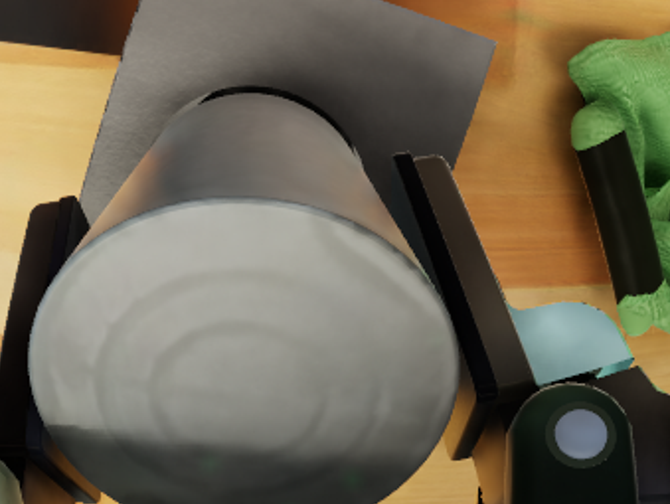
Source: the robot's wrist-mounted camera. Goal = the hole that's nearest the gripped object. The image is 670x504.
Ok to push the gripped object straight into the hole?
No. Swing the gripped object's rear end 5° left and 2° towards the camera, pivoting on its leading end. Then push it straight in.
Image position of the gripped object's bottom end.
[250, 205]
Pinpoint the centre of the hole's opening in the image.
[251, 201]
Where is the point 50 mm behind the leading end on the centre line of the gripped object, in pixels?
[244, 345]
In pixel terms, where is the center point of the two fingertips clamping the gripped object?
[242, 220]
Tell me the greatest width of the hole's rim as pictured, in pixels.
230 px
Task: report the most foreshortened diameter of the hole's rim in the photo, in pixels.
219 px
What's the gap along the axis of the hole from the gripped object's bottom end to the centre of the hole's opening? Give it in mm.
3.5 mm
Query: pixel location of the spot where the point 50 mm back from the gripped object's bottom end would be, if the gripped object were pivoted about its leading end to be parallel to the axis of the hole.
[209, 317]
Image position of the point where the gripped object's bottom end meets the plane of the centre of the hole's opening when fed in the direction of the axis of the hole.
[252, 200]
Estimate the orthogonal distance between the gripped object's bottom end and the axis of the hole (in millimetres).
0.2 mm
